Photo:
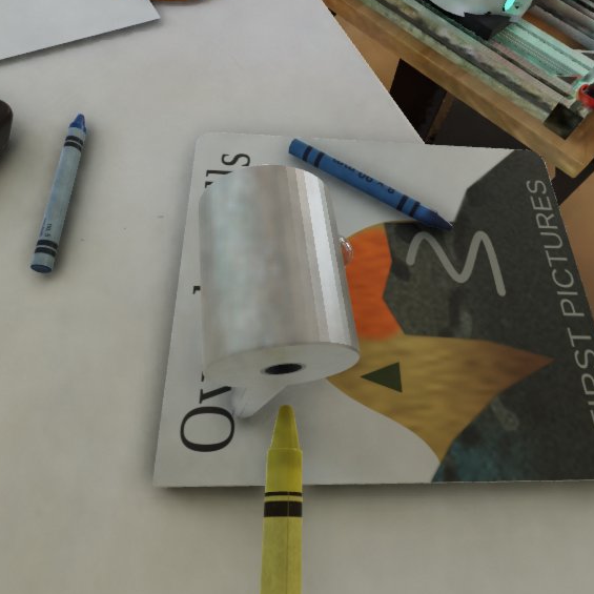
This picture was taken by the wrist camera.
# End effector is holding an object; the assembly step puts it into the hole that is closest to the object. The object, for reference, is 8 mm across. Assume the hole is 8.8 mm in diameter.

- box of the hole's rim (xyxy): [264, 363, 302, 374]
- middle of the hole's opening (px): [283, 369]
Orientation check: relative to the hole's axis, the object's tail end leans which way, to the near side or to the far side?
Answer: near side
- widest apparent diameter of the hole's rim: 38 px
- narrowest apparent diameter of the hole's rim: 9 px
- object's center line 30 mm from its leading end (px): [281, 555]
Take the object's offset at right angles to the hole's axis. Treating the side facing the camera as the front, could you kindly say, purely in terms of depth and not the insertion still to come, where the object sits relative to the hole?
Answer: Behind it
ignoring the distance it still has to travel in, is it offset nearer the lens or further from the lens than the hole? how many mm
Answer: further from the lens, 4 mm
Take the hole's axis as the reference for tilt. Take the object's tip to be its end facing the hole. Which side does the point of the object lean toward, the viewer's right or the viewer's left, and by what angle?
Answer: The viewer's right, 8°
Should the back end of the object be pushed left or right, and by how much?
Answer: Right, 8°
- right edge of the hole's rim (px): [302, 366]
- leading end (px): [286, 404]
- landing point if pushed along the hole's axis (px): [282, 373]
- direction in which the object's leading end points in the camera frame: [0.00, -0.86, 0.51]
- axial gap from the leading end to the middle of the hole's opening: 7 mm
